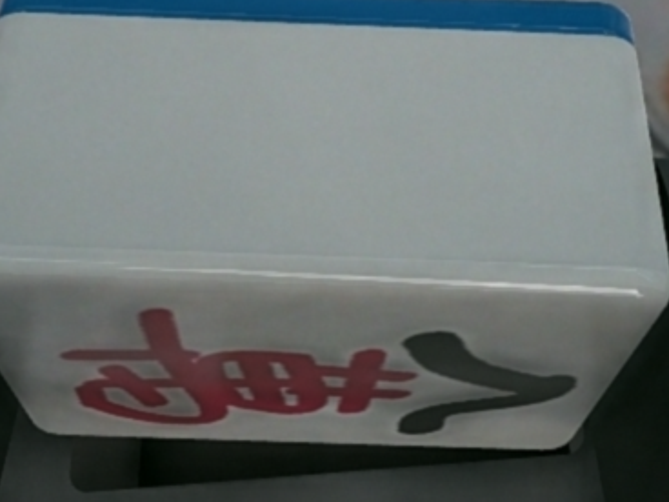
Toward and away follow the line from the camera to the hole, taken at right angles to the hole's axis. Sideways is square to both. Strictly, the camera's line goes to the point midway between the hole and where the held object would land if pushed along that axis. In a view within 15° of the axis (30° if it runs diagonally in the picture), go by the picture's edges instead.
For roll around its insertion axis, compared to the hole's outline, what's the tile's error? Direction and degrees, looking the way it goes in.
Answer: Clockwise 3°
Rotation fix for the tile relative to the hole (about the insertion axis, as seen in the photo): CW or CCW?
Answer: CCW
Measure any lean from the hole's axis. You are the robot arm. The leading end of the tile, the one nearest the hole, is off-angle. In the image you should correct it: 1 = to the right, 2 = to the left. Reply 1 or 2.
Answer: 1
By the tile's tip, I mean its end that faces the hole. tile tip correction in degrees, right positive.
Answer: 9
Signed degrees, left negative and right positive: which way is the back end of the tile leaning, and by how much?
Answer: +9°
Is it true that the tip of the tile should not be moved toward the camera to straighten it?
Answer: No
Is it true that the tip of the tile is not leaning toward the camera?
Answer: Yes
